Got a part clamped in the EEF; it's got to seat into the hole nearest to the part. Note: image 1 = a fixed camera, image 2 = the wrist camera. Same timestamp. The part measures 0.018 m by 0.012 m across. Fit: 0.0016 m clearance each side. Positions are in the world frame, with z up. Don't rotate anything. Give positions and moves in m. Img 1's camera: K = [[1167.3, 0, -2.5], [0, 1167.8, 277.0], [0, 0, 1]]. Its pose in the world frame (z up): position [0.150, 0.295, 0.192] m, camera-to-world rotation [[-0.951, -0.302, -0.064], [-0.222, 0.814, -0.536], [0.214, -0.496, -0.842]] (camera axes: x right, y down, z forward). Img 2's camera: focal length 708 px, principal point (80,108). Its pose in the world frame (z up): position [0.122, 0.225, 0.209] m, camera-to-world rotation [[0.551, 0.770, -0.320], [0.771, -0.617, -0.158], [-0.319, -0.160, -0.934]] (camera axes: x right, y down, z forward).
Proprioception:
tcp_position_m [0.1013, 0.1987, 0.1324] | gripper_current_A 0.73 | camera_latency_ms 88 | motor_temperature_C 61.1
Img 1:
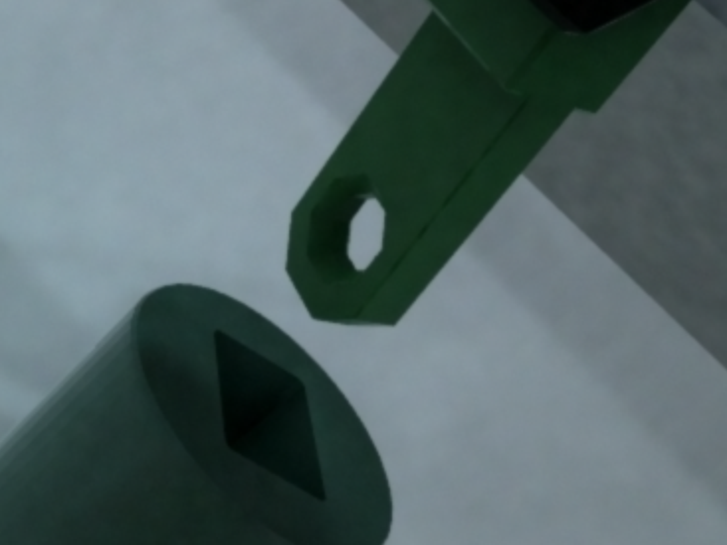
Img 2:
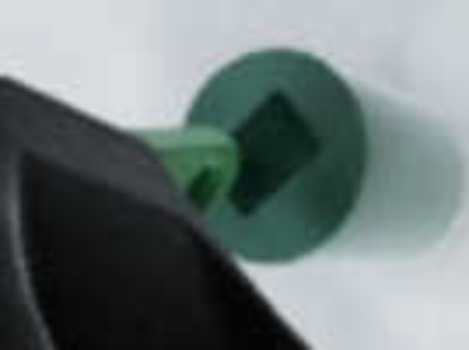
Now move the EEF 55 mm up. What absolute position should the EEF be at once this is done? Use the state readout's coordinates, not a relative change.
[0.1013, 0.1987, 0.1874]

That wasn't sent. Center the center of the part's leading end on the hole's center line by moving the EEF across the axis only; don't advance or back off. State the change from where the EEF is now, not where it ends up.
[-0.0049, 0.0036, -0.0002]
